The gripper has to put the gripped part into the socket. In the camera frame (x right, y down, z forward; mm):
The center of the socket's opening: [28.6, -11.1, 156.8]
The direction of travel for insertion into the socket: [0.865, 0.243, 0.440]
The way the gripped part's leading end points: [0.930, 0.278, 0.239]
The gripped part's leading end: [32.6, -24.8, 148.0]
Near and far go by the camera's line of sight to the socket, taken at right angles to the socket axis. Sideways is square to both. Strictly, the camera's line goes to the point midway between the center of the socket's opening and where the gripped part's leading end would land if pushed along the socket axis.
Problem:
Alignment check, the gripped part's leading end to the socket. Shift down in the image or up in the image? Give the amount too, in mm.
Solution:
Down, 16 mm

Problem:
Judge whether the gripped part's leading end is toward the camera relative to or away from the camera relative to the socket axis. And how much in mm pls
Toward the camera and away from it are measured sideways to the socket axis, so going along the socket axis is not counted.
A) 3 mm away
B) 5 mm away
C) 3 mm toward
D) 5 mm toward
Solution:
D

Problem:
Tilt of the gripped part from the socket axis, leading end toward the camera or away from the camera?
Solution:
Toward
